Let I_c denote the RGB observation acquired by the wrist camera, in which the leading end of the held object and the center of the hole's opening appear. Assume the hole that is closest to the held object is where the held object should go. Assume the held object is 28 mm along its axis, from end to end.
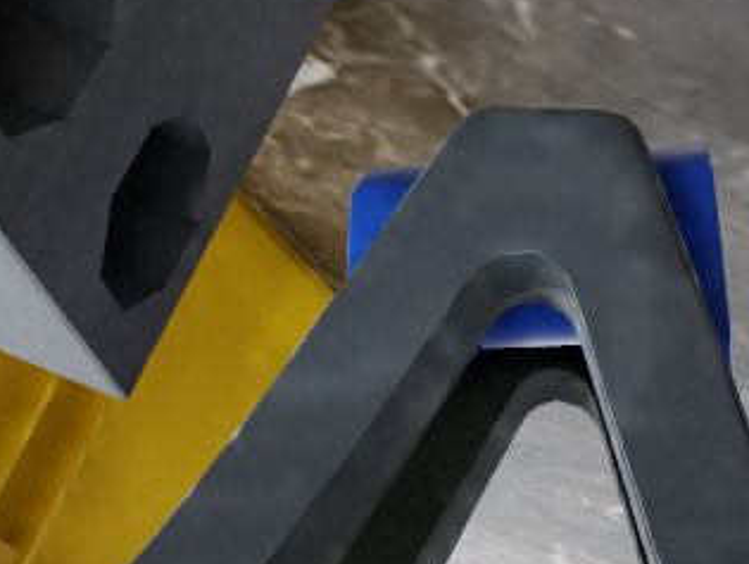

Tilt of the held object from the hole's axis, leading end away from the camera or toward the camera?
toward

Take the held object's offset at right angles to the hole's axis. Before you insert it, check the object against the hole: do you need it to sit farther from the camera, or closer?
Farther

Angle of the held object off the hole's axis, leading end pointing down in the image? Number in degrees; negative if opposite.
22

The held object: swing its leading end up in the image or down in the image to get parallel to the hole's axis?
up

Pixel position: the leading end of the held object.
[370, 279]

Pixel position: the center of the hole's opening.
[158, 210]

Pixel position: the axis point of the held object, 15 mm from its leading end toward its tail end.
[552, 269]

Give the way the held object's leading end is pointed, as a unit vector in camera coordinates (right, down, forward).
[-0.96, 0.10, 0.25]

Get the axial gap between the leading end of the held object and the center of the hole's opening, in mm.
23

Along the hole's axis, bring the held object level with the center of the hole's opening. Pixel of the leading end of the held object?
[136, 198]

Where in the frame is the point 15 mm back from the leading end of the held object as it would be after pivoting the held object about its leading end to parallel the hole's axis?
[543, 340]
